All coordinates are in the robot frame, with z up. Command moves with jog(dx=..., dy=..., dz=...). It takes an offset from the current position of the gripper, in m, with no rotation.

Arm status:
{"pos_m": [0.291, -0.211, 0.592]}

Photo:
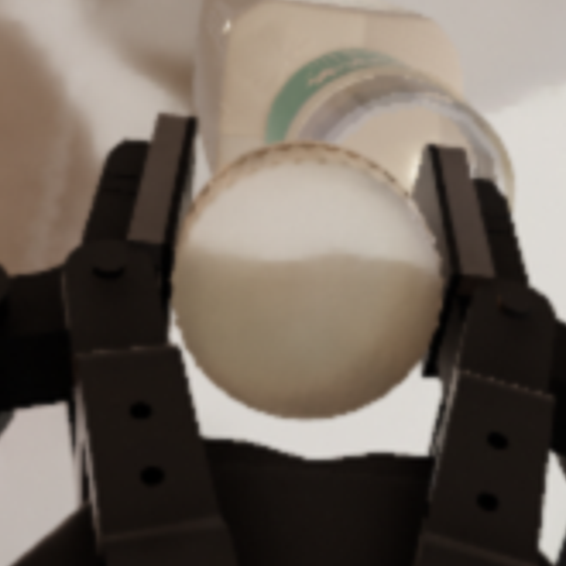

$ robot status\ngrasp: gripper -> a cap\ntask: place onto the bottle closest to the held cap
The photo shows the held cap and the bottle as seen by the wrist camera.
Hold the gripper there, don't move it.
jog(dx=0.000, dy=0.000, dz=0.000)
